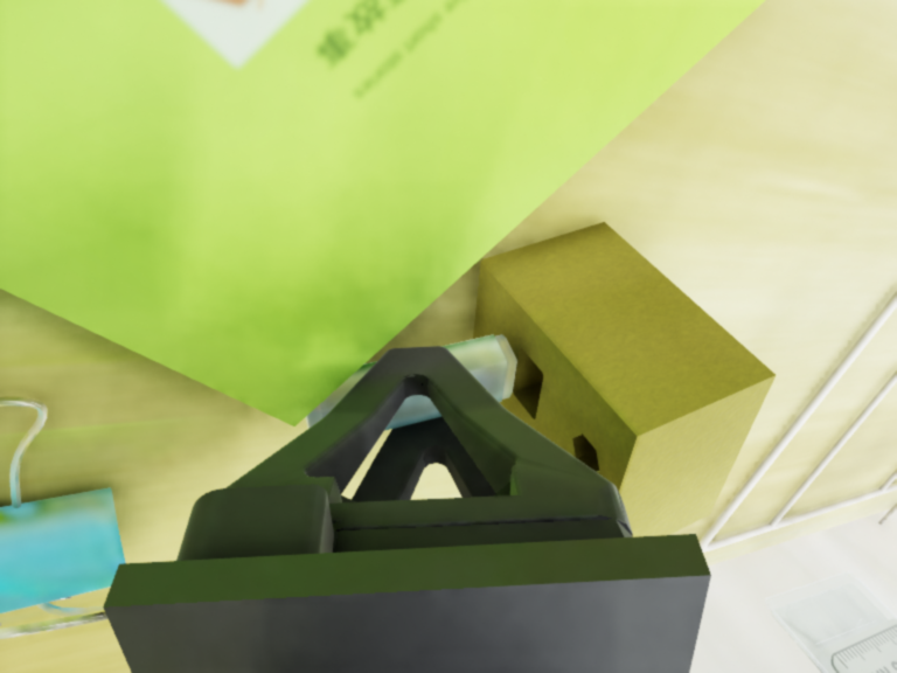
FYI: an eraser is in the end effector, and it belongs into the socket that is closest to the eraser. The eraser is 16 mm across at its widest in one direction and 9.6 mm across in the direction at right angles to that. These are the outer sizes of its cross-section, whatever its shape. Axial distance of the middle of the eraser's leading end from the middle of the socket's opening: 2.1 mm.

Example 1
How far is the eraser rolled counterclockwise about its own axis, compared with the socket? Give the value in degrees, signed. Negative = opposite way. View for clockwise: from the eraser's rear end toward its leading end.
-4.1
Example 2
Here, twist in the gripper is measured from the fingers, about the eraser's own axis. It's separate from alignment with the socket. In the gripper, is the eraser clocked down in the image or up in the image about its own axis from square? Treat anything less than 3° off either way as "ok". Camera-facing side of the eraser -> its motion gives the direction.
Down
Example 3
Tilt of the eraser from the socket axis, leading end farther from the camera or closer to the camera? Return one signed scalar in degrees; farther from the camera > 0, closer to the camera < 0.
-8.2
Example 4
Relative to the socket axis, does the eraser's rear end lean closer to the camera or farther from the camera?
Farther
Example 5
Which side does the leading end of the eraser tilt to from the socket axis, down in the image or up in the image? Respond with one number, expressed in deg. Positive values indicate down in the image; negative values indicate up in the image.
6.7
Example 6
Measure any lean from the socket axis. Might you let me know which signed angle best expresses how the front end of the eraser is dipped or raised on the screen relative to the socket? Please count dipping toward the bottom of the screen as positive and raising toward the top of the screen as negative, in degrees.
+6.7°
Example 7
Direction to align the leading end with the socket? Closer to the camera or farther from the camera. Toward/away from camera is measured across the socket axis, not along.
Closer
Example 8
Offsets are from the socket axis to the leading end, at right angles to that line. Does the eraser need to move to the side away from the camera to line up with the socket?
No
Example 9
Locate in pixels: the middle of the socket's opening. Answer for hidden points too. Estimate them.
x=527, y=384
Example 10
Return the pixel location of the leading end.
x=508, y=365
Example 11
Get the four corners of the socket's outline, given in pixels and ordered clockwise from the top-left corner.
x=520, y=346, x=544, y=374, x=535, y=421, x=512, y=393
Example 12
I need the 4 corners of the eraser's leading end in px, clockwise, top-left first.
x=504, y=332, x=518, y=359, x=512, y=398, x=499, y=371
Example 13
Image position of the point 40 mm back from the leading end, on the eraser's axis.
x=350, y=403
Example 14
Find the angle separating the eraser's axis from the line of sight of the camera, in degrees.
72.7°
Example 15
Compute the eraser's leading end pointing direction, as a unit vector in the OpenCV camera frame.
[0.95, -0.21, 0.24]
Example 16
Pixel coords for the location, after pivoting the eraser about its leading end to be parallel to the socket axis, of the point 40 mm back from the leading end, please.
x=360, y=420
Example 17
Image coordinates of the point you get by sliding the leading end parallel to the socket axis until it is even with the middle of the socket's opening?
x=515, y=363
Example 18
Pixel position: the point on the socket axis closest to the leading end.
x=520, y=386
